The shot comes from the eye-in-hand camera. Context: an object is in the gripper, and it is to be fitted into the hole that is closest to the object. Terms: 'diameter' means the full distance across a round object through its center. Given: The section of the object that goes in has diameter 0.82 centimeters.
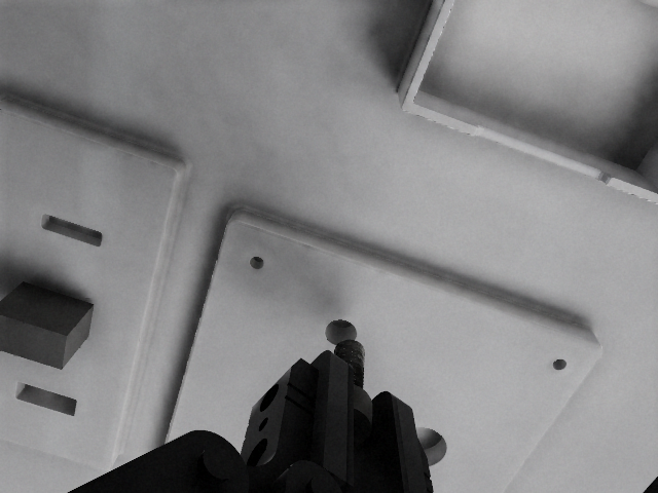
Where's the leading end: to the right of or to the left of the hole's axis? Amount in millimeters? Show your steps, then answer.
Leading end at [349, 351], hole at [340, 333]
Gap along the axis ≈ 10.2 mm
Pushed straight in, it lands at [351, 329]
Its miss has a component of 9.9 px to the right
Scale that way ≈ 3.5 px/mm
Offset = 9.9 / 3.5 = 2.8 mm
Answer: right, 2.8 mm

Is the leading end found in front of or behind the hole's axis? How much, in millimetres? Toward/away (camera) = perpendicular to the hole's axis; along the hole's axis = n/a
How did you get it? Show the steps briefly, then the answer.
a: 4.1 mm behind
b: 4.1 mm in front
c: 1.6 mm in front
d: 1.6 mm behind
Leading end at [349, 351], hole at [340, 333]
Gap along the axis ≈ 10.2 mm
Pushed straight in, it lands at [351, 329]
Its miss has a component of 4.6 px toward the viewer
Scale that way ≈ 2.9 px/mm
Offset = 4.6 / 2.9 = 1.6 mm
Answer: c

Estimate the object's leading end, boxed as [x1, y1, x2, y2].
[334, 338, 364, 363]

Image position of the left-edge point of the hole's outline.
[325, 331]

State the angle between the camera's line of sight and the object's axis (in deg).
37°
